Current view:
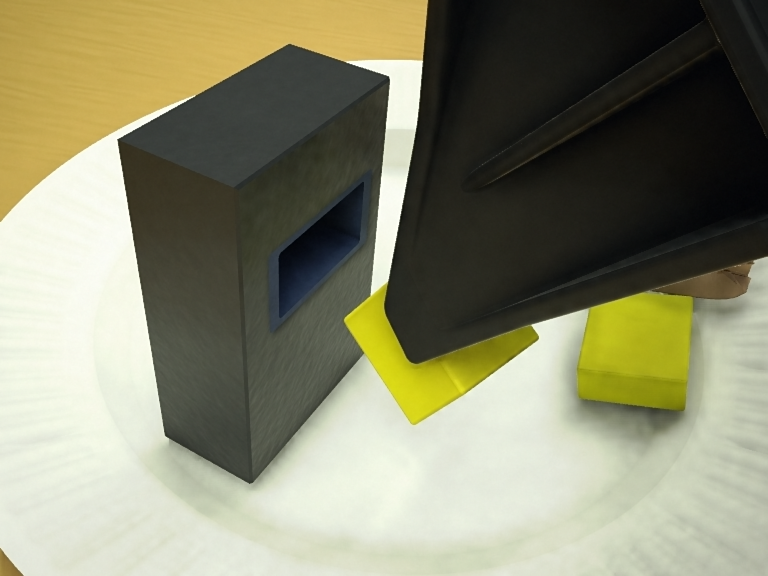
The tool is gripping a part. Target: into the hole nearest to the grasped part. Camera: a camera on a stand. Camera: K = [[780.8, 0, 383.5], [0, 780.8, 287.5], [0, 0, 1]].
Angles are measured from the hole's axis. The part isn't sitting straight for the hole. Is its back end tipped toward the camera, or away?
Away
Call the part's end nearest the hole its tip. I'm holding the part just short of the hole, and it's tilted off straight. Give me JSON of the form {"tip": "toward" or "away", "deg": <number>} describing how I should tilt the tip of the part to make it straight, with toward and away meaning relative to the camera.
{"tip": "away", "deg": 10}
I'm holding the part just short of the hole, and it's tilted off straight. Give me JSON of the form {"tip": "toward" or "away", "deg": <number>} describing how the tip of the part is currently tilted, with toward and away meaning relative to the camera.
{"tip": "toward", "deg": 10}
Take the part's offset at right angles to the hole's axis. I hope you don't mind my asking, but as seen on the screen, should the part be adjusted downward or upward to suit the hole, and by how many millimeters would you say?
Downward, 1 mm
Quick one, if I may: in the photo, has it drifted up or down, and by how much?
Up, 1 mm
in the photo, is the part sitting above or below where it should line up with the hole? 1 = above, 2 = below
1
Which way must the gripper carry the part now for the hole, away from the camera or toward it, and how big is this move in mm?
Toward the camera, 3 mm.
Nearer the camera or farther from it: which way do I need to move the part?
Nearer the camera.
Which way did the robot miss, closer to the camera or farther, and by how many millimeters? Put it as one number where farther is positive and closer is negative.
+3 mm
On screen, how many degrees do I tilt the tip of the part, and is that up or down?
33°, down
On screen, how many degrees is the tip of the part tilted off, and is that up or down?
33°, up
